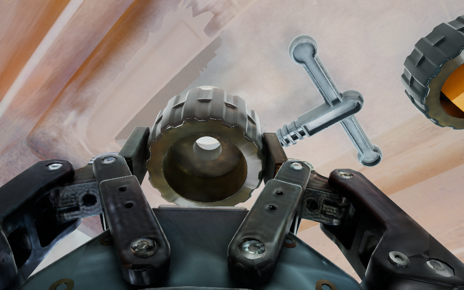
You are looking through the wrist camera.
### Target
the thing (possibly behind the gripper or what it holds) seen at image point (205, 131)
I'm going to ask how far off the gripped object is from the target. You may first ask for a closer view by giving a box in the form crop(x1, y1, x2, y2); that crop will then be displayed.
crop(120, 50, 300, 230)
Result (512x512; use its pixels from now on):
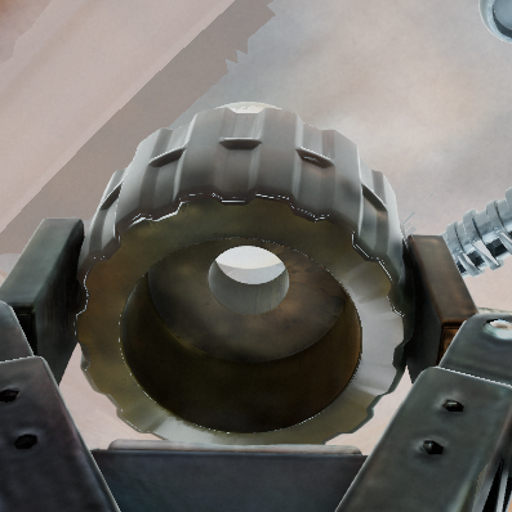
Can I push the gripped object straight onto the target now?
No. Tilt the gripped object's rear end 6.1 deg farther from the camera, pivoting on its leading end. Move the gripped object 2.6 mm left. Then push it straight on.
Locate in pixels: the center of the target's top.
(242, 232)
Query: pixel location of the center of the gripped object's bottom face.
(252, 249)
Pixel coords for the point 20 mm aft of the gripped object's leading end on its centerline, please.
(245, 304)
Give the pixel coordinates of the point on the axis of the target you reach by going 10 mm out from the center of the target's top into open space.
(237, 261)
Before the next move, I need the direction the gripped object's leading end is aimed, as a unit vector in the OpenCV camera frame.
[0.00, -0.52, 0.85]
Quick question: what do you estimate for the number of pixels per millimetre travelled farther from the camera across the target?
4.0
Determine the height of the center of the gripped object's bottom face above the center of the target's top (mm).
5.6
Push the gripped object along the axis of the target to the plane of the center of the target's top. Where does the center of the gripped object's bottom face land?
(254, 233)
